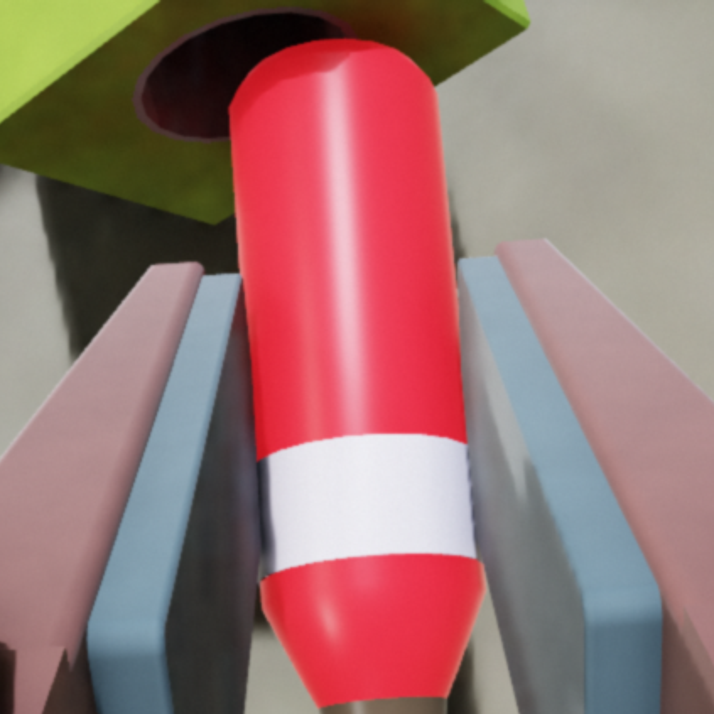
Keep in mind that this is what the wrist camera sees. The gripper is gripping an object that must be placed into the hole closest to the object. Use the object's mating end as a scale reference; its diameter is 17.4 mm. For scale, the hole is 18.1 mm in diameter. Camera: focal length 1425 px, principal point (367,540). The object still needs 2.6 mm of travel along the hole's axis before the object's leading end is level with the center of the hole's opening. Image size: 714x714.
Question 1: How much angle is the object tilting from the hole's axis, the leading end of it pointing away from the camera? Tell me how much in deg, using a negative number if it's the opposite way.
1
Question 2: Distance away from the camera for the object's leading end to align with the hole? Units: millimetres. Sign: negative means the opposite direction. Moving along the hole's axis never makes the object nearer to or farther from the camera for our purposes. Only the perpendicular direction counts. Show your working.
Leading end at (331,87), hole at (247,79)
Gap along the axis ≈ 2.6 mm
Pushed straight in, it lands at (323,60)
Its miss has a component of 4.5 px away from the camera
Scale that way ≈ 6.13 px/mm
Offset = 4.5 / 6.13 = 0.7 mm
Final answer: -0.7
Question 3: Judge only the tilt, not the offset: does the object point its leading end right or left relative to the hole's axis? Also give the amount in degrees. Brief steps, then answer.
Leading end at (331,87)
50 mm back along its center line: (380,678)
If it were straight, that would be at (508,655)
The difference has a component of 129.4 px left
At about 12.93 px/mm, that's 129.4 / 12.93 = 10.0 mm
Its rear end leans asin(10.0 / 50) = 12° that way, so its leading end points right
Final answer: 12° right
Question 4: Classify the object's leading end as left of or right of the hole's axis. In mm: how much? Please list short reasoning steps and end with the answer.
Leading end at (331,87), hole at (247,79)
Gap along the axis ≈ 2.6 mm
Pushed straight in, it lands at (323,60)
Its miss has a component of 77.9 px right
Scale that way ≈ 11.85 px/mm
Offset = 77.9 / 11.85 = 6.6 mm
Final answer: 6.6 mm right
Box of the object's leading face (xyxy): [231, 32, 431, 135]
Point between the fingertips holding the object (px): (358,393)
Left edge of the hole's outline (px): (144,112)
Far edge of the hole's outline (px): (265,128)
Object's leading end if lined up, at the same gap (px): (256,107)
